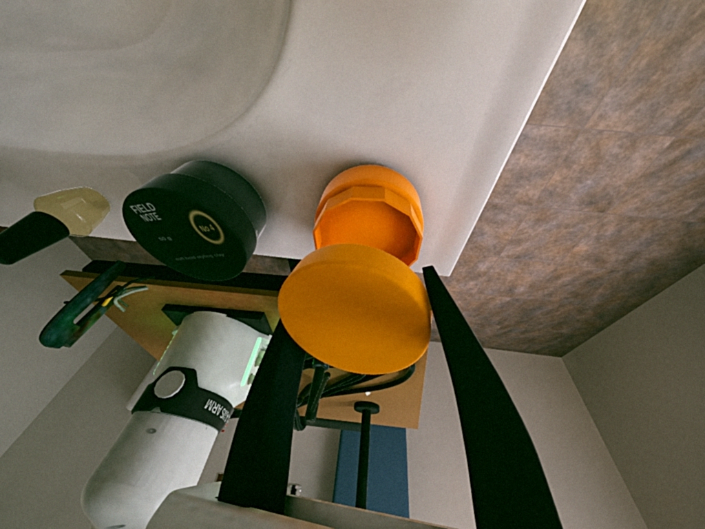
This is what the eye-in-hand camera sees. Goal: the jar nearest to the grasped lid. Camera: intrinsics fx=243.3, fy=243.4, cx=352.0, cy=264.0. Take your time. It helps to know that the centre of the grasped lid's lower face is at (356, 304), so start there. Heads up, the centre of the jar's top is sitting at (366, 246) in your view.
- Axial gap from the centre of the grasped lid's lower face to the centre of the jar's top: 38 mm
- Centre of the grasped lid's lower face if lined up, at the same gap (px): (360, 295)
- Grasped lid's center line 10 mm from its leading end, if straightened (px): (354, 320)
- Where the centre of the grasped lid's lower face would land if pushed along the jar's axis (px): (362, 255)
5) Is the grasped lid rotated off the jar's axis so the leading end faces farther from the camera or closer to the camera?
Farther
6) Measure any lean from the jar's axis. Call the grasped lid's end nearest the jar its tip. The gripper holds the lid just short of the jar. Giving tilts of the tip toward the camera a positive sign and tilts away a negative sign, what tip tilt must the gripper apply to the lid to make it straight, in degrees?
+10°
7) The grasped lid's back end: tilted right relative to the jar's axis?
No
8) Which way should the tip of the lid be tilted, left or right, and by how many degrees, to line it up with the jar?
Left, 8 degrees
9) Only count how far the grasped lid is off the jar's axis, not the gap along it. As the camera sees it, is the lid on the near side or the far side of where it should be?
the far side
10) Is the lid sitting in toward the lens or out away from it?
out
